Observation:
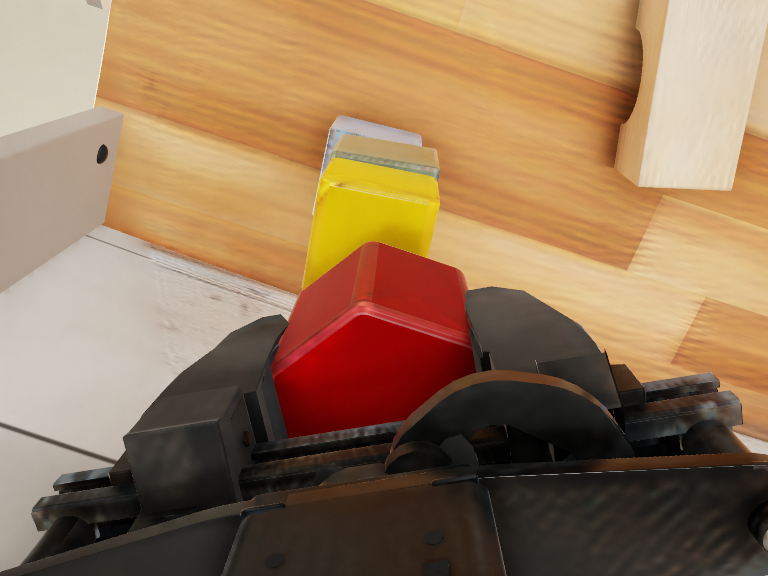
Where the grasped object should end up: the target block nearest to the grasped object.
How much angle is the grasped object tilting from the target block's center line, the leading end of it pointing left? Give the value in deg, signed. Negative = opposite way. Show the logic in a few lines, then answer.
Leading end at [387, 329]
30 mm back along its center line: [384, 389]
If it were straight, that would be at [381, 396]
The difference has a component of 1.7 px right
At about 5.39 px/mm, that's 1.7 / 5.39 = 0.3 mm
Its back end leans asin(0.3 / 30) = 1° that way, so its leading end points left
Answer: 1

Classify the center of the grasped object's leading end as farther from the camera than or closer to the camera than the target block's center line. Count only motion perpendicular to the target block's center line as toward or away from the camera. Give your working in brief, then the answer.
Leading end at [387, 329], target block at [368, 249]
Gap along the axis ≈ 17.5 mm
Pushed straight on, it lands at [390, 300]
Its miss has a component of 46.5 px farther from the camera
Scale that way ≈ 3.84 px/mm
Offset = 46.5 / 3.84 = 12.1 mm
Answer: farther

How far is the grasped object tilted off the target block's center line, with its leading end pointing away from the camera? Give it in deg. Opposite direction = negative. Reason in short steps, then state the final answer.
If it were straight, the grasped object would be seen about 25° from end-on
It's seen about 22° from end-on
Its back end leans 25 - 22 = 3° closer to the camera, so its leading end points farther from the camera
Answer: 3
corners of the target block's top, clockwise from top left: [320, 178], [439, 202], [413, 316], [300, 294]
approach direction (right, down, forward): [0.04, -0.36, 0.93]
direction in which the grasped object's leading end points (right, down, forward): [0.03, -0.32, 0.95]
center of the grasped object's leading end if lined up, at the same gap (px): [363, 274]
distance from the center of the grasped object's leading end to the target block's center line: 14.0 mm
